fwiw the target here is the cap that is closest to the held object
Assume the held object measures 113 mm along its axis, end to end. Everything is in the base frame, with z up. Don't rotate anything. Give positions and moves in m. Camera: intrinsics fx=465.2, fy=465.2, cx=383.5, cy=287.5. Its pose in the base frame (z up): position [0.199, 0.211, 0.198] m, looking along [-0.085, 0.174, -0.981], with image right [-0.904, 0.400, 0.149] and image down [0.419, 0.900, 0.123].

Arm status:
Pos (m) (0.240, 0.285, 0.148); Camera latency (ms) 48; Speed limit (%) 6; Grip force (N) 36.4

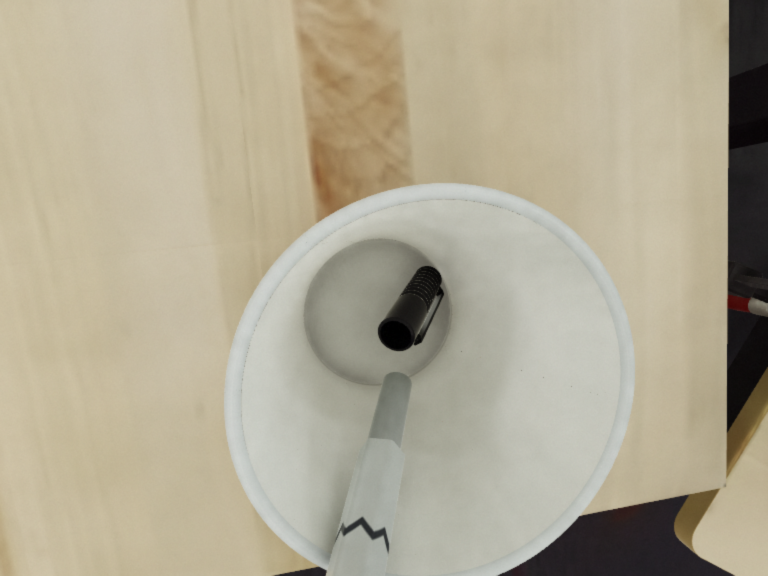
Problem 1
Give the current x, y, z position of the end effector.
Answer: (0.240, 0.285, 0.148)

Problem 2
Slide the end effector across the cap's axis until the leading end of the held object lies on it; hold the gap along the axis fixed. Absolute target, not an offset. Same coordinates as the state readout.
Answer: (0.240, 0.275, 0.149)
